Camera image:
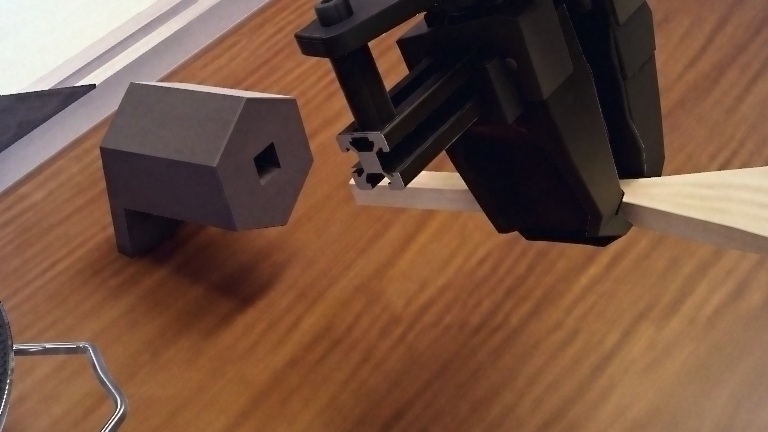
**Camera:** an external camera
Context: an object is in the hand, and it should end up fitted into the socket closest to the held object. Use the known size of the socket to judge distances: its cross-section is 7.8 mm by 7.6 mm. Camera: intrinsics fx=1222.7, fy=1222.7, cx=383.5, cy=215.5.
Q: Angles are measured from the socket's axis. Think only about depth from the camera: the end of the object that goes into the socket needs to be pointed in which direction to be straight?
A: Toward the camera

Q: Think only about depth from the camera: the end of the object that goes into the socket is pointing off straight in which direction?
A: Away from the camera

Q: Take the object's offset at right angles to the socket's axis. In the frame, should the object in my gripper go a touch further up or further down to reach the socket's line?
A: up

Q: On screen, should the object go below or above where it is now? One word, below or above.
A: above

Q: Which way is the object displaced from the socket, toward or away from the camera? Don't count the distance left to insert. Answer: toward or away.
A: away

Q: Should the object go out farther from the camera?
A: No

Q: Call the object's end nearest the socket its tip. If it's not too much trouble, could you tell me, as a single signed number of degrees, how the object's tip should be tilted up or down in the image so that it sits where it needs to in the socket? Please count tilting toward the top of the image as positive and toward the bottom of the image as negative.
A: +6°

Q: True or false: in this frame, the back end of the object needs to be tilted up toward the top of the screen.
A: False

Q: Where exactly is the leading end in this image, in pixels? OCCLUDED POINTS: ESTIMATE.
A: x=357, y=186

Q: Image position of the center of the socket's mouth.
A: x=267, y=163

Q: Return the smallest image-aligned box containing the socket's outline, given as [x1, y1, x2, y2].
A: [252, 141, 281, 185]

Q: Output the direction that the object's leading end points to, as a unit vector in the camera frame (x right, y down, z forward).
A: [-0.78, -0.04, 0.63]

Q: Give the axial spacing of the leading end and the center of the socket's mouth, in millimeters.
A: 24.7 mm

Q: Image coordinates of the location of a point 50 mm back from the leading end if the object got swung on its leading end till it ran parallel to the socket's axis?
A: x=555, y=220

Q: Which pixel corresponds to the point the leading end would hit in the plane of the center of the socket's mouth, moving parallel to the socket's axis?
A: x=274, y=172
